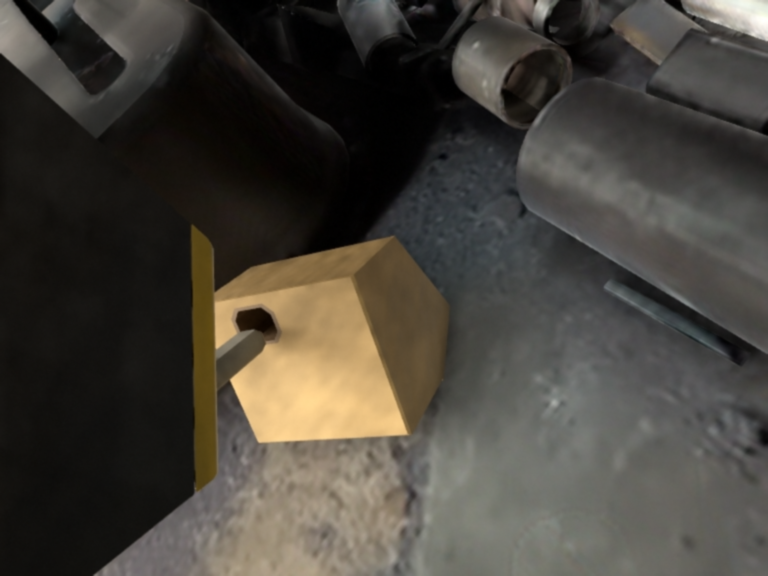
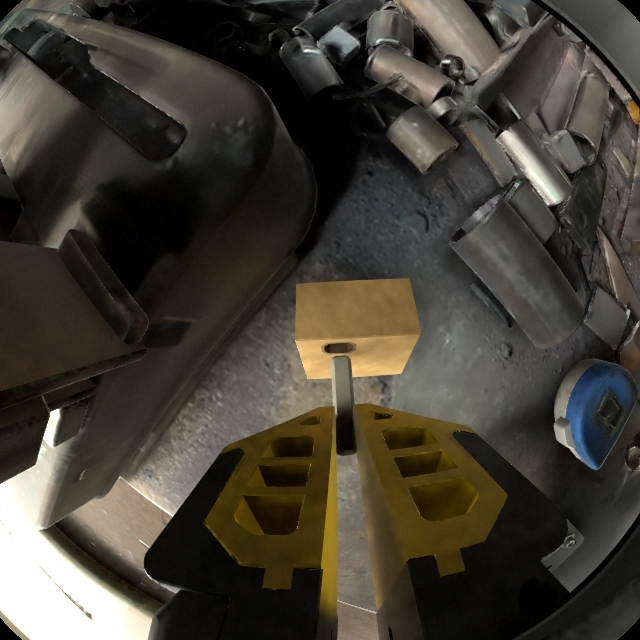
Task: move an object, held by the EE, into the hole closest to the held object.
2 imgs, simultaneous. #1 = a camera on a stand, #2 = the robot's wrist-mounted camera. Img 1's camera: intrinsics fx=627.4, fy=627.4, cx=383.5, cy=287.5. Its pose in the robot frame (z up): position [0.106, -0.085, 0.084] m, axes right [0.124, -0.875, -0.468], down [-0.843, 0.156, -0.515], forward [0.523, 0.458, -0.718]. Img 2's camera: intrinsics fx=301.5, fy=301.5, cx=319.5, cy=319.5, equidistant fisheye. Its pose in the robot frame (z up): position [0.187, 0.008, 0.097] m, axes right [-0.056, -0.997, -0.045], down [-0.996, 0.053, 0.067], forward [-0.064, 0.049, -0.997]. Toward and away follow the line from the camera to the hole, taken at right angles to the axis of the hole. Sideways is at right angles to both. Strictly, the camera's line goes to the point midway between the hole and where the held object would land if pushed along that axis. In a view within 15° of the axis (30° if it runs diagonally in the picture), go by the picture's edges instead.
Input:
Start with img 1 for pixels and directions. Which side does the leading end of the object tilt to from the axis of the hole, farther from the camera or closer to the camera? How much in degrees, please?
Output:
Farther, 1°

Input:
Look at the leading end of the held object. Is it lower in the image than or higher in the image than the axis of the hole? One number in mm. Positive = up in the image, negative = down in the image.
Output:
-2

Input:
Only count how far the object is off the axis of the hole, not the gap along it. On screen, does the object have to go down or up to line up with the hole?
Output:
Up
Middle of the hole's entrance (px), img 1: (256, 325)
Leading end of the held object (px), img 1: (254, 338)
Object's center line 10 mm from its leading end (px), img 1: (229, 359)
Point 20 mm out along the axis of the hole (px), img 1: (202, 370)
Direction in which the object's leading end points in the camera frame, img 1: [0.37, -0.37, 0.85]
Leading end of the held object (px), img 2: (340, 357)
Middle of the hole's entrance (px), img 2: (338, 348)
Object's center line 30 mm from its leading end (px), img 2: (345, 440)
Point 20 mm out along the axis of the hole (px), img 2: (341, 402)
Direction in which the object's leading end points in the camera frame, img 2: [-0.03, -0.84, 0.54]
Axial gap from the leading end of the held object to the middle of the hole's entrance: 3 mm
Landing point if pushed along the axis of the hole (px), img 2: (340, 350)
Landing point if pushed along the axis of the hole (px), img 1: (260, 333)

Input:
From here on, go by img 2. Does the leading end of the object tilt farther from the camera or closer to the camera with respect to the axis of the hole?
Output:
Farther

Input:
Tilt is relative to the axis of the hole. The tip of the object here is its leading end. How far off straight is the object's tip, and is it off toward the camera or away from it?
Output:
2°, away from the camera
